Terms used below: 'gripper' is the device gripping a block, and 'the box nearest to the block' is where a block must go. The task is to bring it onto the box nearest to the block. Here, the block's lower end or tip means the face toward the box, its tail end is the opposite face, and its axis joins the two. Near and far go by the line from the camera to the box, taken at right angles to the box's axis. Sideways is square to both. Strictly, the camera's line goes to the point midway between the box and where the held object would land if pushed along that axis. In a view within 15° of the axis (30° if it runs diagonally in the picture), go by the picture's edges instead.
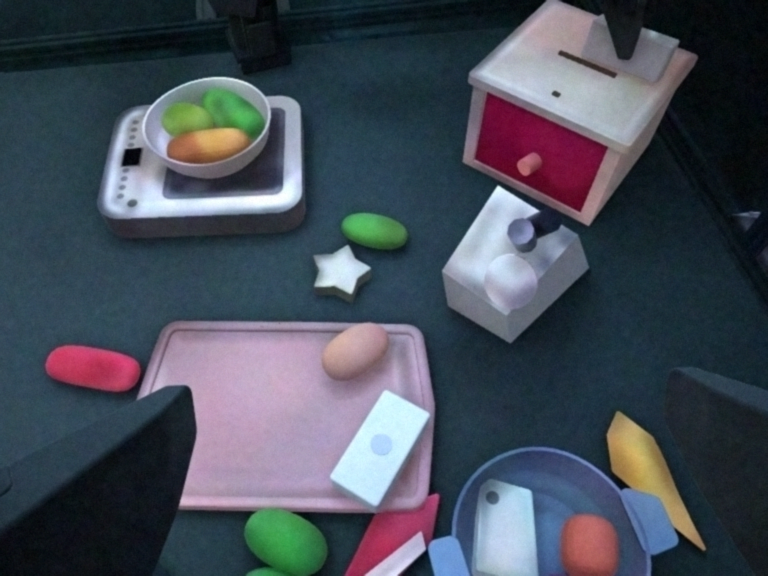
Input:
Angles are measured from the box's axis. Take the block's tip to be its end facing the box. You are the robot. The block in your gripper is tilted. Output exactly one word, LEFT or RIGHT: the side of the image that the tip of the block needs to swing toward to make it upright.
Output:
RIGHT
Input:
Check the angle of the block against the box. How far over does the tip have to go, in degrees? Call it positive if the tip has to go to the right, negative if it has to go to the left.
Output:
+2°
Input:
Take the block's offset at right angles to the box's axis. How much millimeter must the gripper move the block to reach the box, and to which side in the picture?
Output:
30.2 mm to the left
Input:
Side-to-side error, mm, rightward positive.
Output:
30.2 mm
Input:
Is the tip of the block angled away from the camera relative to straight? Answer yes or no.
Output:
no
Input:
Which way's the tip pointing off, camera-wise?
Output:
Toward the camera.
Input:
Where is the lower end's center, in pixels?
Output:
[621, 65]
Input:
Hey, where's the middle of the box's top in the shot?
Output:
[585, 64]
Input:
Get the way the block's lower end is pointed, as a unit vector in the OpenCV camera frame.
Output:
[-0.14, 0.72, 0.68]
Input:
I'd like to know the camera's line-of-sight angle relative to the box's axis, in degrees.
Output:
55
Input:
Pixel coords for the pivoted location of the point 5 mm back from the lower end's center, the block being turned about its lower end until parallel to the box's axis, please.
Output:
[623, 61]
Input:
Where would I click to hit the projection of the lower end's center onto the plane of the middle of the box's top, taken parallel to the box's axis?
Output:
[619, 69]
